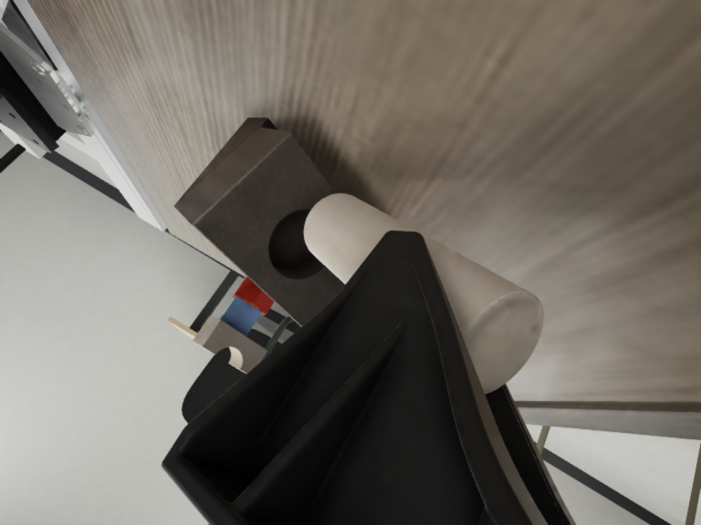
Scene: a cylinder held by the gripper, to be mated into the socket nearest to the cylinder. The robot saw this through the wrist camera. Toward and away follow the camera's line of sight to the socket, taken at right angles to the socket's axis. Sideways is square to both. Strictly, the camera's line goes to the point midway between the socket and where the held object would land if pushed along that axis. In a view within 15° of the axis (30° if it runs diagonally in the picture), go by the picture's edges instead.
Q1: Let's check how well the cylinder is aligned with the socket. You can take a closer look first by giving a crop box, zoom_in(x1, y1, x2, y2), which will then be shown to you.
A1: zoom_in(230, 100, 610, 480)
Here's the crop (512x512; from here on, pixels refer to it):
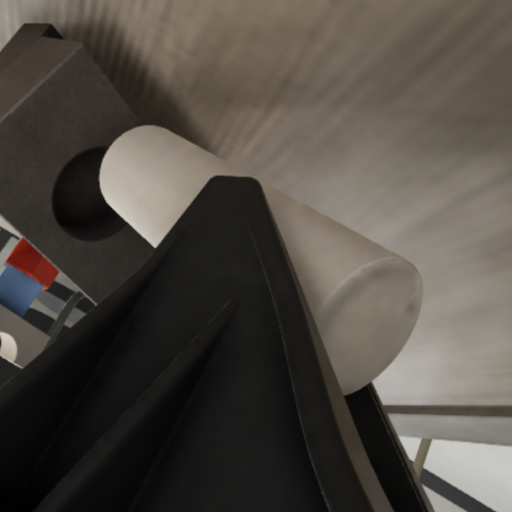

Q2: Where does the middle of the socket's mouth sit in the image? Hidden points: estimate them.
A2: x=98, y=195

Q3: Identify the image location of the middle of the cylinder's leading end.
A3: x=143, y=172

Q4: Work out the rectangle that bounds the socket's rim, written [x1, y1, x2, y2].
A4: [51, 146, 141, 241]

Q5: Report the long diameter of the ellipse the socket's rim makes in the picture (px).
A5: 98 px

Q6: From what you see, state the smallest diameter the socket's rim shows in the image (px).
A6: 84 px

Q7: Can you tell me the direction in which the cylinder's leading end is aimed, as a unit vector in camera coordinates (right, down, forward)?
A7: [-0.47, -0.38, 0.79]

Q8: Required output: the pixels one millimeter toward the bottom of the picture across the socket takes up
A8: 3.0

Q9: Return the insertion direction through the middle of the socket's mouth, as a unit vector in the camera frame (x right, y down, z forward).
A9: [-0.53, -0.31, 0.79]

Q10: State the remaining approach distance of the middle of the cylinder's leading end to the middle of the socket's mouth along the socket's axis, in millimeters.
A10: 19.7 mm

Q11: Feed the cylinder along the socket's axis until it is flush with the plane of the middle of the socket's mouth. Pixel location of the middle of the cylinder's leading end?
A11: x=113, y=157

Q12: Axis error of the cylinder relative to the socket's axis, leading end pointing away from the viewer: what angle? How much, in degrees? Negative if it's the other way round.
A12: +1

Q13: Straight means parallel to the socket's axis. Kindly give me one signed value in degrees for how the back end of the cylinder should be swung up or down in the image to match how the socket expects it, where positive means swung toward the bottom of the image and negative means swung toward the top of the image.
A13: -5°
